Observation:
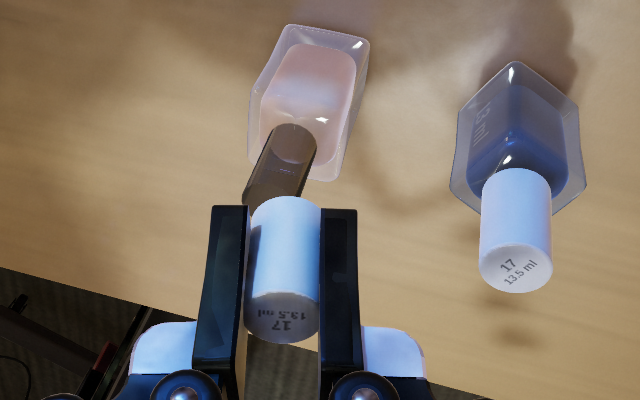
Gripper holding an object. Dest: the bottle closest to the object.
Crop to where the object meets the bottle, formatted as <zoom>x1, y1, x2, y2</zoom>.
<zoom>180, 120, 420, 360</zoom>
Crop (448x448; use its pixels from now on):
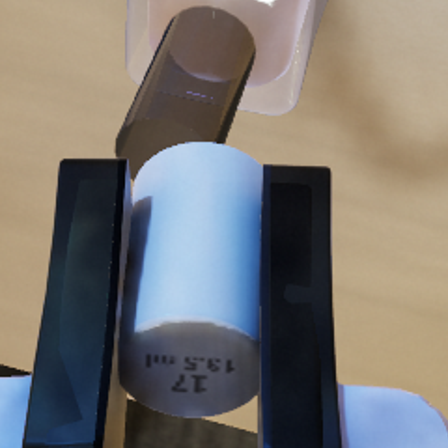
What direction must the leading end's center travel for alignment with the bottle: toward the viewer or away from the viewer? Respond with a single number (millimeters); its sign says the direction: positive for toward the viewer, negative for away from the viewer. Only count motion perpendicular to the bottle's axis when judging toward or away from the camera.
-4
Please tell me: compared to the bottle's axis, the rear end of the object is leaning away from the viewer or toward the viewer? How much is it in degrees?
Toward, 4°
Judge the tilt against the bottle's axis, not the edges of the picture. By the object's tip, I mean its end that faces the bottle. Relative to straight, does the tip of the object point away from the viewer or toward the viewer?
away
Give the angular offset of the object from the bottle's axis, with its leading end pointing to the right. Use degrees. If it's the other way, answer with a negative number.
-10
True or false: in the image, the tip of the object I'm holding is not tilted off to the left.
False
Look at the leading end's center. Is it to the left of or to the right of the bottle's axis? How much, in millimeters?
Right, 6 mm
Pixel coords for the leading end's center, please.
(204, 195)
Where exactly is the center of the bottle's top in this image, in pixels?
(164, 158)
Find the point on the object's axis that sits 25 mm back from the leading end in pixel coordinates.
(191, 353)
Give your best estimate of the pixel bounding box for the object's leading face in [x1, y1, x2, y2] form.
[133, 141, 275, 246]
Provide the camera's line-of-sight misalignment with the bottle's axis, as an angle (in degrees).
44°
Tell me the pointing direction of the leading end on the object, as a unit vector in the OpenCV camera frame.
[0.02, -0.65, 0.76]
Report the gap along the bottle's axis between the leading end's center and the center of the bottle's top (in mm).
8 mm
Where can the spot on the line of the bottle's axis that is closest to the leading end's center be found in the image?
(147, 200)
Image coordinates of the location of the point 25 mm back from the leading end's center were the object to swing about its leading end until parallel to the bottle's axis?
(148, 350)
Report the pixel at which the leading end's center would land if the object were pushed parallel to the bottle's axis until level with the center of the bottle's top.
(219, 152)
